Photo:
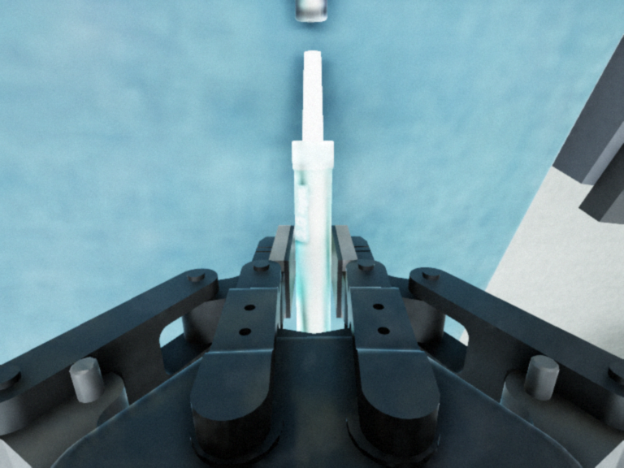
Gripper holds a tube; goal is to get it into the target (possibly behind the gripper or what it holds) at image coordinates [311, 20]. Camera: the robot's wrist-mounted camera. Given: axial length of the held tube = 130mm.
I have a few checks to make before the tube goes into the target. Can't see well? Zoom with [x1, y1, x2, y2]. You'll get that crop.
[240, 0, 390, 150]
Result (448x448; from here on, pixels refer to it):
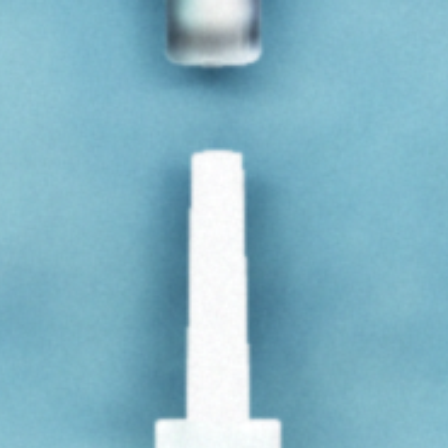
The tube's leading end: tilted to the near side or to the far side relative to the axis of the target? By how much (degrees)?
19.8° to the far side
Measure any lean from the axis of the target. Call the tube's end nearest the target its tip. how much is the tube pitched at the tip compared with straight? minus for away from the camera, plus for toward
-19.8°
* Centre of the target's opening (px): [212, 60]
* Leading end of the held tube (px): [217, 155]
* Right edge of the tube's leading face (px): [242, 155]
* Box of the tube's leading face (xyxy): [191, 150, 242, 160]
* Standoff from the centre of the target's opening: 9.8 mm
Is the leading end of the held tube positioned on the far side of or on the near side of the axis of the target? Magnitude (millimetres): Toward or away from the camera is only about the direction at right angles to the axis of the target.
Unclear from this view: somewhere between 6.0 mm to the near side and 4.0 mm to the far side. A closer look or another angle would help.
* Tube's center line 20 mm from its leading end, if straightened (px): [216, 323]
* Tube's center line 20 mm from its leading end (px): [217, 331]
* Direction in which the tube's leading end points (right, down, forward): [0.00, -0.96, -0.27]
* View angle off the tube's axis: 80.1°
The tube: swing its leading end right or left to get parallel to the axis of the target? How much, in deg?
0.2° right
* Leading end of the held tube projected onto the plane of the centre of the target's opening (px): [217, 62]
